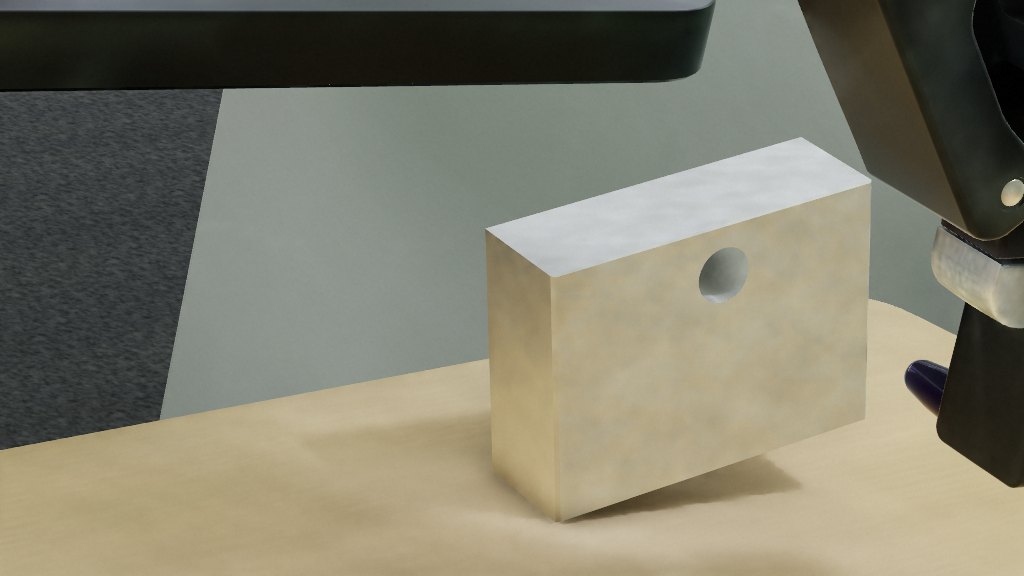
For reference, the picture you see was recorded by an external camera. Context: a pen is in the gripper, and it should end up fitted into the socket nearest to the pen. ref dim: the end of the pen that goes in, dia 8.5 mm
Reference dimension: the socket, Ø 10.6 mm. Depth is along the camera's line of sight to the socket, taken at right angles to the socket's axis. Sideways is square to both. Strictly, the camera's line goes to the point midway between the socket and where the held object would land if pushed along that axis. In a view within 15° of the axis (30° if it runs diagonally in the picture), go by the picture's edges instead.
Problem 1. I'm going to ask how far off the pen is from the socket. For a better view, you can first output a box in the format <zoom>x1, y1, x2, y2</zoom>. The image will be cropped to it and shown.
<zoom>550, 70, 940, 460</zoom>
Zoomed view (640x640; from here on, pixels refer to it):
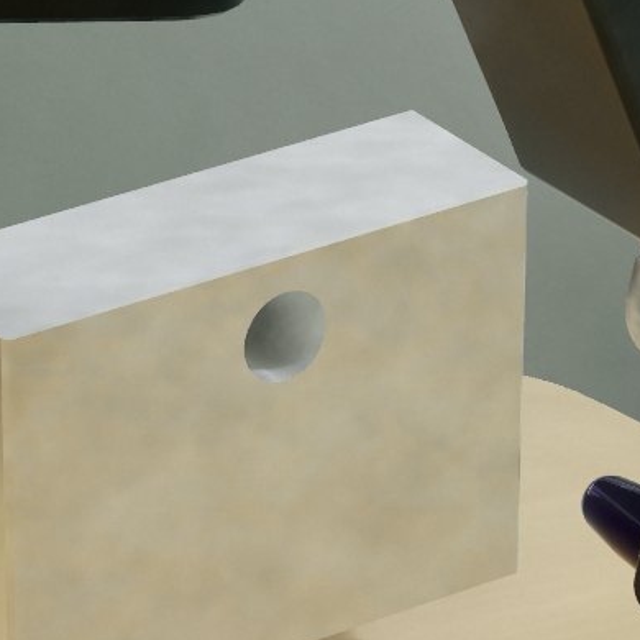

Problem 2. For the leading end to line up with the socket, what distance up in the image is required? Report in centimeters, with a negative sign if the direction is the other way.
-0.44

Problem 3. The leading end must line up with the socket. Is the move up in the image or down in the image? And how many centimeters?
Down, 0.44 cm
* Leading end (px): [597, 495]
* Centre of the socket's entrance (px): [285, 336]
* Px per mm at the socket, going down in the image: 9.3
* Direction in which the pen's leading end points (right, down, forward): [-0.51, -0.39, 0.77]
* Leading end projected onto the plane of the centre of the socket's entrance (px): [296, 294]
